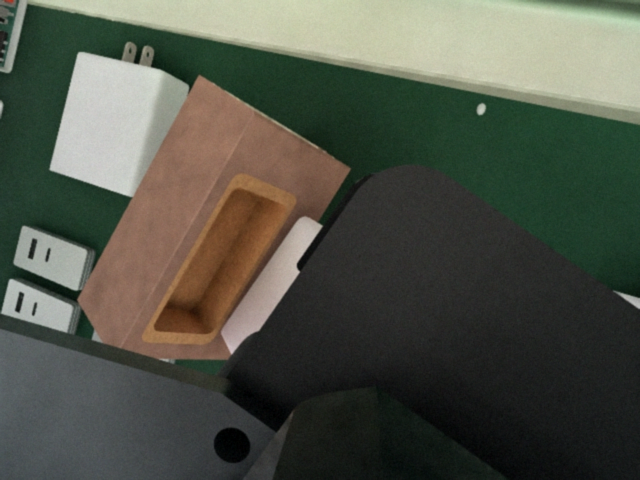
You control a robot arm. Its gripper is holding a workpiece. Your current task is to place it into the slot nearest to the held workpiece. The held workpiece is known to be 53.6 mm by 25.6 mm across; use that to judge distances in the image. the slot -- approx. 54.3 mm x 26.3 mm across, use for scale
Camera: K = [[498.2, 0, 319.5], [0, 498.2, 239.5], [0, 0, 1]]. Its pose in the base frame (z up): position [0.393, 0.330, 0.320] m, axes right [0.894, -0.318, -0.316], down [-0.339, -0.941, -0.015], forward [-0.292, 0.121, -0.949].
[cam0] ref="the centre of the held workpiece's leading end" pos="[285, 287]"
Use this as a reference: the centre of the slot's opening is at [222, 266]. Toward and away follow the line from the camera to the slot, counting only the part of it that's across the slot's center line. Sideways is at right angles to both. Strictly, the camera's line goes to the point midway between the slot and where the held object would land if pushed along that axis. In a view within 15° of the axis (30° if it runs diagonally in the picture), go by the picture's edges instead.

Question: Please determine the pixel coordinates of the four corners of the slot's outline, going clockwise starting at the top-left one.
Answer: [234, 185], [289, 207], [211, 334], [150, 331]
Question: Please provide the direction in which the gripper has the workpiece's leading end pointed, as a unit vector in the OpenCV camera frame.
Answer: [-0.45, -0.44, 0.78]
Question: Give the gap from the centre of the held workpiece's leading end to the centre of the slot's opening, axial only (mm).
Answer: 5.2
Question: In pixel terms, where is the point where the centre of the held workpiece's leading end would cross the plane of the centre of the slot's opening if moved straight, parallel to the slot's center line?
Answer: [276, 279]
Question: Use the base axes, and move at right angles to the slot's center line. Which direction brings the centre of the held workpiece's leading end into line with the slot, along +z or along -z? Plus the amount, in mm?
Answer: 26.8 mm +z
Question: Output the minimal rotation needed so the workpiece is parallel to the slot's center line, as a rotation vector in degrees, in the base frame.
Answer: [13, 10, 0]
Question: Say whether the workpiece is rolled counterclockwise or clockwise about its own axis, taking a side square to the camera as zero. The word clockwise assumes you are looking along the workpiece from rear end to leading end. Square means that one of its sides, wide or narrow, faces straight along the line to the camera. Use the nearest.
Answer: Counterclockwise
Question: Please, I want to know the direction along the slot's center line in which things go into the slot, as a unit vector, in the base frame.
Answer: [-0.56, 0.75, -0.34]
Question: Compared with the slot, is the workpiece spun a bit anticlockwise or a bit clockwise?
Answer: clockwise
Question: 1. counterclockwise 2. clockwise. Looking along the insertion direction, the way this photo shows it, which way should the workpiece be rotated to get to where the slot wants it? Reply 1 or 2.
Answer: 1
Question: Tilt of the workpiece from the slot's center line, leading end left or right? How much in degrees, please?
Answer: 6 degrees right
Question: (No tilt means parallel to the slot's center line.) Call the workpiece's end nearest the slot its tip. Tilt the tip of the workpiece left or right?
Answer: Left
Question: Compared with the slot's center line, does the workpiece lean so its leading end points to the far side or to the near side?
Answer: Far side
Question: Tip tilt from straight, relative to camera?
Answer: 15° away from the camera.
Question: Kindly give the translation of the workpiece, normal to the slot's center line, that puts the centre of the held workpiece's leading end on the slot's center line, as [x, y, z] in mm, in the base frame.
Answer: [-5.8, 7.8, 26.8]
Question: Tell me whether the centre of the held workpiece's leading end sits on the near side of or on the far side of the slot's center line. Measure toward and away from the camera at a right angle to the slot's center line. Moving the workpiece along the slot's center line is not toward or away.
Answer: Far side
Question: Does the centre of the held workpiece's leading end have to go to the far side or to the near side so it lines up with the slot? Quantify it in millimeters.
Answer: 26.5 mm to the near side
